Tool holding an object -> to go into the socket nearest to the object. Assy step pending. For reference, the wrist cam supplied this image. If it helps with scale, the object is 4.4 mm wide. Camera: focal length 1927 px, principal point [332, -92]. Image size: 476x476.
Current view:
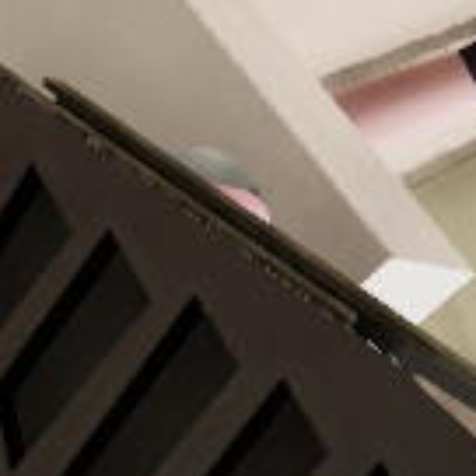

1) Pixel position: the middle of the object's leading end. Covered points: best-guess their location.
[240, 228]
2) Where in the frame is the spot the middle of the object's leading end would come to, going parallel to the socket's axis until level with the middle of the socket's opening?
[268, 233]
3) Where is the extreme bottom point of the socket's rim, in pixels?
[183, 282]
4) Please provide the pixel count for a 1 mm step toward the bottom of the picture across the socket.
16.2
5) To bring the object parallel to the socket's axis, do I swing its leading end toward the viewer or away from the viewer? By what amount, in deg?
Unclear from this view: somewhere between 25.0° toward and 12.0° away. I'd look again from closer, or from another side.
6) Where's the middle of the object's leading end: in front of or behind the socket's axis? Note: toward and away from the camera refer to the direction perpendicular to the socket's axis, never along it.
In front
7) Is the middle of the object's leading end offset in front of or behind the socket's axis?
In front
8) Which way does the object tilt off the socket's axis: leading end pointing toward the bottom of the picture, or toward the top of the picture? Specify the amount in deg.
Hard to tell from this view: somewhere between 13.0° up and 24.0° down. I'd look again from closer, or from another side.
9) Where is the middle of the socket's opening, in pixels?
[197, 215]
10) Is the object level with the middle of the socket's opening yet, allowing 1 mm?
No
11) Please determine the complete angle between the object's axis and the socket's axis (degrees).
5.9°
